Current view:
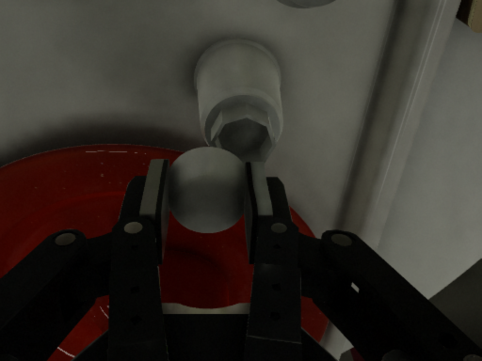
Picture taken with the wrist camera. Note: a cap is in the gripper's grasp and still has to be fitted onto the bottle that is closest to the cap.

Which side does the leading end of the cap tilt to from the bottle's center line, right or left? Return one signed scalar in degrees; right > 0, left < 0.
0
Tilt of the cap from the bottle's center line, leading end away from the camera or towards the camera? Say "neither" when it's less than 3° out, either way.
neither
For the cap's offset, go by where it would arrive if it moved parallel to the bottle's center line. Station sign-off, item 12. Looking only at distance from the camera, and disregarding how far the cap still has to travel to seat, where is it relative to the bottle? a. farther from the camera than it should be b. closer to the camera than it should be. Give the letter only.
a
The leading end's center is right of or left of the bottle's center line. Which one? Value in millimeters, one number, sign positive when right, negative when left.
-14.8
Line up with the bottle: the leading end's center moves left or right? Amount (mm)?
14.8 mm right
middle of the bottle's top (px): (243, 143)
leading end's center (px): (208, 182)
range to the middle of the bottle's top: 19.8 cm
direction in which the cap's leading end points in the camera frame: [-0.05, -0.54, 0.84]
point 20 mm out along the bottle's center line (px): (246, 170)
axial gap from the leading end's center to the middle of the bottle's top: 14.2 mm
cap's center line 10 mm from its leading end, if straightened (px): (208, 197)
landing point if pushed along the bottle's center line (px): (208, 163)
